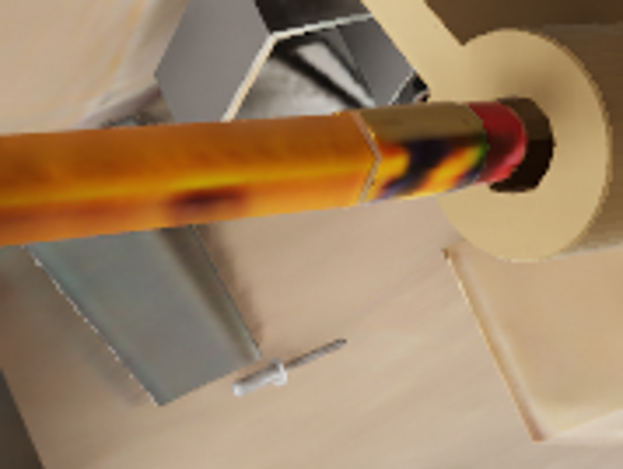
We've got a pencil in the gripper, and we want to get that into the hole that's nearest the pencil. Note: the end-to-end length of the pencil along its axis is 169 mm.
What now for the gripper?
Swing the pencil's rear end 4 degrees to the far side, pivoting on its leading end. Shift the pencil 1 mm to the far side. Then guide it straight in.
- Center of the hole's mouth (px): x=511, y=145
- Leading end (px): x=498, y=141
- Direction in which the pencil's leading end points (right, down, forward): [0.65, 0.03, 0.76]
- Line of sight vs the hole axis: 37 degrees
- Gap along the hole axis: 3 mm
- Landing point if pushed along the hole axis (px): x=518, y=139
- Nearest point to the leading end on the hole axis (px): x=492, y=147
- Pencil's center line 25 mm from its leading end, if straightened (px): x=309, y=161
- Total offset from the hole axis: 1 mm
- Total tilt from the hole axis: 4 degrees
